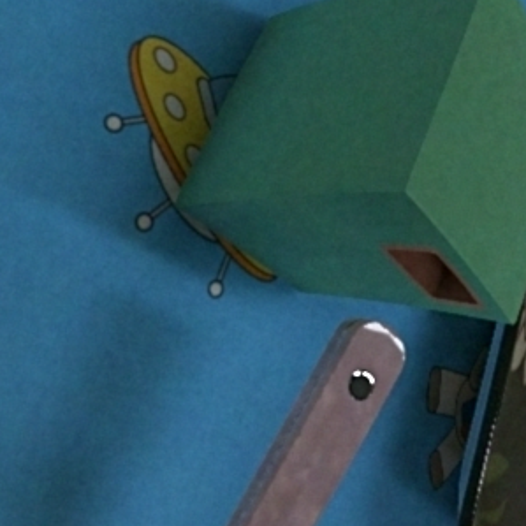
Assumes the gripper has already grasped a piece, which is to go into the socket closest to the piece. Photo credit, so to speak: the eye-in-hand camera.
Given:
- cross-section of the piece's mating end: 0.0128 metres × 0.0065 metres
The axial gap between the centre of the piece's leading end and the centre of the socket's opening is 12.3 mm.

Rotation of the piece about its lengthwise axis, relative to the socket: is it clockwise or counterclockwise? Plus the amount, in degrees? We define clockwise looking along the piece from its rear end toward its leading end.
counterclockwise, 13 degrees

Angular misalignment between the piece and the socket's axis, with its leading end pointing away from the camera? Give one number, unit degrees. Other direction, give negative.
-1

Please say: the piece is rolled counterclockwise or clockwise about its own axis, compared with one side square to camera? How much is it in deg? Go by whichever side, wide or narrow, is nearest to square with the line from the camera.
clockwise, 34 degrees

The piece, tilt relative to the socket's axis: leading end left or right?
right

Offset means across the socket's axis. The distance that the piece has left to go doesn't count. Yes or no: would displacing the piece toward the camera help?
Yes

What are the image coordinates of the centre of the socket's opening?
(434, 277)

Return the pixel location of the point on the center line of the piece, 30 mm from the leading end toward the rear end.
(302, 471)

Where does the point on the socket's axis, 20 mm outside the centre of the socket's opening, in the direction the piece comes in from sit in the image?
(395, 374)

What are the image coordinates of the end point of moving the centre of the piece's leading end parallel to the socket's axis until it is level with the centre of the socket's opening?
(405, 267)
